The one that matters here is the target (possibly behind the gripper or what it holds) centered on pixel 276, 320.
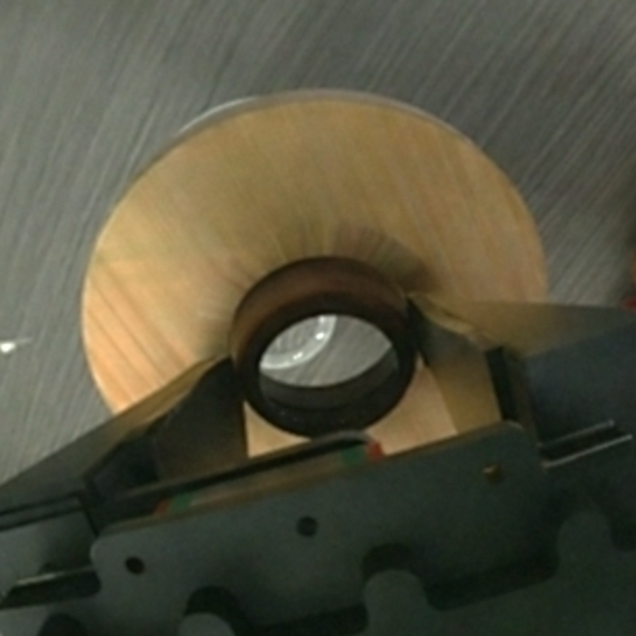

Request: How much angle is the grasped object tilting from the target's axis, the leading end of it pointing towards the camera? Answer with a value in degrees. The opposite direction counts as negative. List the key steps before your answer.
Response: Leading end at (317, 314)
20 mm back along its center line: (325, 357)
If it were straight, that would be at (325, 355)
The difference has a component of 1.9 px farther from the camera
At about 3.45 px/mm, that's 1.9 / 3.45 = 0.6 mm
Its rear end leans asin(0.6 / 20) = 2° that way, so its leading end points closer to the camera
Answer: 2
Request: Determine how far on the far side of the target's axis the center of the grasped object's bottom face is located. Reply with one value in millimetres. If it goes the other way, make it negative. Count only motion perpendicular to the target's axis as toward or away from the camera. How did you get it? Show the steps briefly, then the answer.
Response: Leading end at (317, 314), target at (276, 320)
Gap along the axis ≈ 8.7 mm
Pushed straight on, it lands at (313, 299)
Its miss has a component of 15.6 px closer to the camera
Scale that way ≈ 3.11 px/mm
Offset = 15.6 / 3.11 = 5.0 mm
Answer: -5.0
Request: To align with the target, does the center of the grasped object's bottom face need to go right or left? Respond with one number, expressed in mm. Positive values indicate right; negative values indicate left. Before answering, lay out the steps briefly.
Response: Leading end at (317, 314), target at (276, 320)
Gap along the axis ≈ 8.7 mm
Pushed straight on, it lands at (313, 299)
Its miss has a component of 40.2 px right
Scale that way ≈ 3.57 px/mm
Offset = 40.2 / 3.57 = 11.3 mm
Answer: -11.3
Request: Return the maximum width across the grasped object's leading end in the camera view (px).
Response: 442 px
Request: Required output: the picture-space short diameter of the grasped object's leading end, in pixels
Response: 383 px
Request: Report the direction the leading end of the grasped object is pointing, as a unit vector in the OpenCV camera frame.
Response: [-0.10, -0.56, 0.82]
